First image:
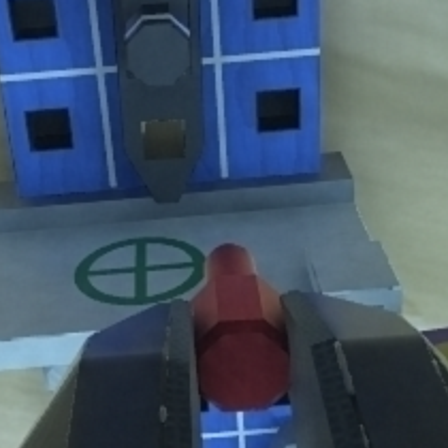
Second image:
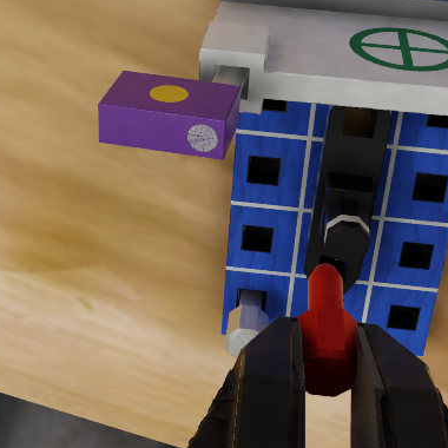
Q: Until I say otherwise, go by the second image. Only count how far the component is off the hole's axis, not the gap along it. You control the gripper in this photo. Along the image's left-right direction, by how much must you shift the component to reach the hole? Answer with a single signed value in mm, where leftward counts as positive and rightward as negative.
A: -8.4 mm
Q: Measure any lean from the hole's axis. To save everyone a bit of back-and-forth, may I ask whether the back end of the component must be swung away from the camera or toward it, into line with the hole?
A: Toward
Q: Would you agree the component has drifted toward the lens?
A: No
